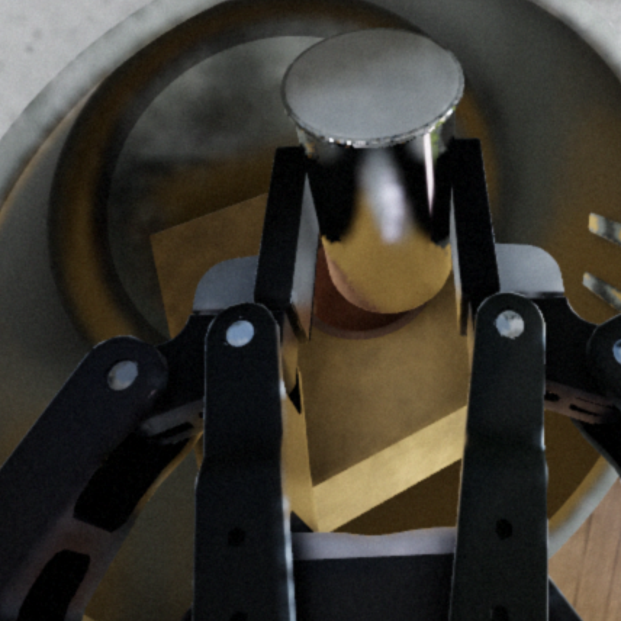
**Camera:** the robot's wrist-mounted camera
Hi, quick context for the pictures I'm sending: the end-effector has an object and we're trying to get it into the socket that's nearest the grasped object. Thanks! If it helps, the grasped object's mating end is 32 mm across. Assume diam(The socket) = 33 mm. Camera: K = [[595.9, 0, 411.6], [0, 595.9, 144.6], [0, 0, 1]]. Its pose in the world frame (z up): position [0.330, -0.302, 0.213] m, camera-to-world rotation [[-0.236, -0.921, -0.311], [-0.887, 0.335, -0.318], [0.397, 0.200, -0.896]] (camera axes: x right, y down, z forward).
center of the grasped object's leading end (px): [390, 259]
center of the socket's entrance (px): [364, 276]
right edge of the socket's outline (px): [425, 265]
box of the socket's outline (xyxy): [302, 228, 426, 331]
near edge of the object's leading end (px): [399, 314]
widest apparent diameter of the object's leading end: 123 px
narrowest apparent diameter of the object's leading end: 102 px
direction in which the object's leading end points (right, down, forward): [0.03, 0.71, 0.70]
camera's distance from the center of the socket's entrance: 16.3 cm
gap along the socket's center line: 5.0 mm
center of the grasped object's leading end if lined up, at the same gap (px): [362, 264]
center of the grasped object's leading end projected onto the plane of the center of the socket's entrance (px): [392, 271]
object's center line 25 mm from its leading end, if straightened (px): [382, 192]
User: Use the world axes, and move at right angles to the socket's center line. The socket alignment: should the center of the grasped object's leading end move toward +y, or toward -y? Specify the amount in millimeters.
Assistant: 7.0 mm +y
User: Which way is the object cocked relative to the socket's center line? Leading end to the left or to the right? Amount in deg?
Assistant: 1° left
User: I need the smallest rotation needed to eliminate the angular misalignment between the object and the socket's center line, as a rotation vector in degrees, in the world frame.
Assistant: [0, 4, -1]
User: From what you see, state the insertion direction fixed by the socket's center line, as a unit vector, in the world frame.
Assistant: [-0.91, 0.00, -0.41]
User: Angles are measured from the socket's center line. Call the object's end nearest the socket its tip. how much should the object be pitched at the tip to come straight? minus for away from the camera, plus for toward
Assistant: +4°
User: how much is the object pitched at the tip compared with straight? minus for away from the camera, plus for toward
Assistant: -4°
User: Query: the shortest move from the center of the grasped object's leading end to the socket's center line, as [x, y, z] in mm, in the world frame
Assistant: [1.0, 7.0, -2.2]
